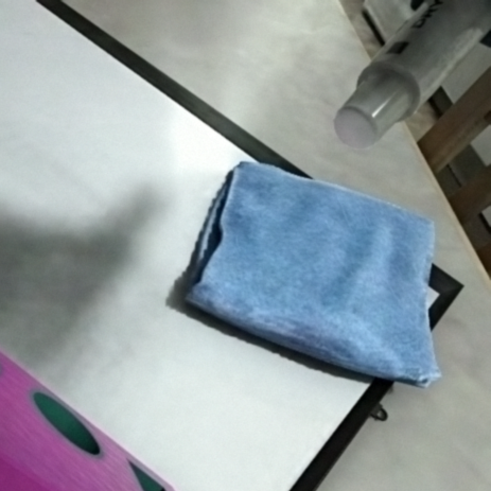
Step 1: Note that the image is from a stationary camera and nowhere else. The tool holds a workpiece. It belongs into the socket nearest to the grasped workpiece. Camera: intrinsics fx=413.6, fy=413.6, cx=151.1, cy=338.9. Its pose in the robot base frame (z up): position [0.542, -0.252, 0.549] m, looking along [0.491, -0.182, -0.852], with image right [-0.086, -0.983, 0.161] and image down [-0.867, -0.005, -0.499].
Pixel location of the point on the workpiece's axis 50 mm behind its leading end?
(469,2)

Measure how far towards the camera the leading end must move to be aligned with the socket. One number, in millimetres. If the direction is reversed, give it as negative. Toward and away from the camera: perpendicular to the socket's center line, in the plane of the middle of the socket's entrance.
-1

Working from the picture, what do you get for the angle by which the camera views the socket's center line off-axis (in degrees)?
76°

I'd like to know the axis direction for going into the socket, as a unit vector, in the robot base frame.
[-0.59, 0.68, -0.44]

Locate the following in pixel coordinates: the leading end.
(353,130)

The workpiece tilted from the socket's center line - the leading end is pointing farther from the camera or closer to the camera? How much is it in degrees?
Closer, 1°

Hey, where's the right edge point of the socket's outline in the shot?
(99,452)

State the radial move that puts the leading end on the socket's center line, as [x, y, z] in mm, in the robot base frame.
[2.2, 1.6, -0.6]

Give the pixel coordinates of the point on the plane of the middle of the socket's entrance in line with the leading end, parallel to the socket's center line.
(73,430)

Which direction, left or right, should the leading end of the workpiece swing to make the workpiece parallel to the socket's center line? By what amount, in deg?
Left, 1°

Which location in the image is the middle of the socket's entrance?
(67,422)
